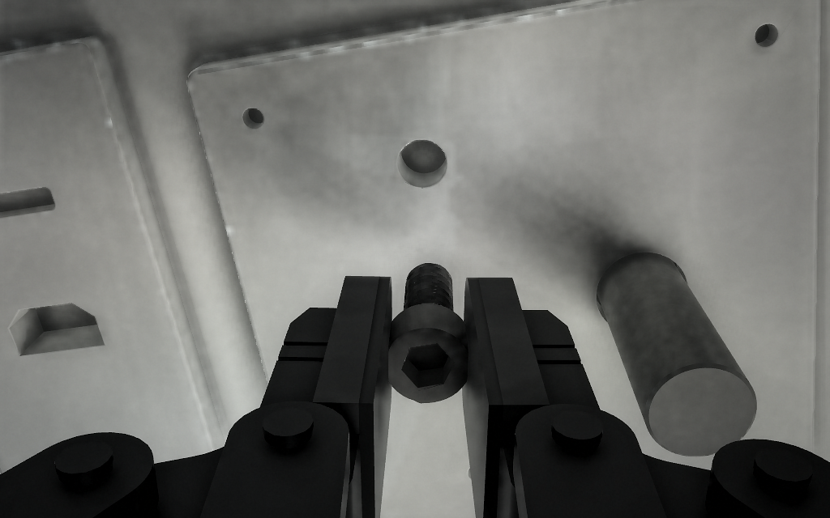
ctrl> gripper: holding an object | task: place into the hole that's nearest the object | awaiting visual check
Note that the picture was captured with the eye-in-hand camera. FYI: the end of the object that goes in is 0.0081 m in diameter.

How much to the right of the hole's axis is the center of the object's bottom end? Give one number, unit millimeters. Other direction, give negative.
+3.6
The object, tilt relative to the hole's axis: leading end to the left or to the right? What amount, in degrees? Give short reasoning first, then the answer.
Leading end at (429, 283)
20 mm back along its center line: (427, 338)
If it were straight, that would be at (424, 336)
The difference has a component of 3.4 px to the right
At about 6.52 px/mm, that's 3.4 / 6.52 = 0.5 mm
Its rear end leans asin(0.5 / 20) = 1° that way, so its leading end points to the left
=> Left, 1 degree
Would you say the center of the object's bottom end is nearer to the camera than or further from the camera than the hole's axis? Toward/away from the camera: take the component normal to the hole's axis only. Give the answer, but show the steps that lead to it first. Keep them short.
Leading end at (429, 283), hole at (422, 163)
Gap along the axis ≈ 14.2 mm
Pushed straight in, it lands at (431, 253)
Its miss has a component of 88.0 px further from the camera
Scale that way ≈ 5.04 px/mm
Offset = 88.0 / 5.04 = 17.5 mm
=> Further
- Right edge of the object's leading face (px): (452, 285)
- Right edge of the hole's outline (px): (446, 166)
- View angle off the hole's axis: 16 degrees
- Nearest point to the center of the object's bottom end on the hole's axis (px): (418, 186)
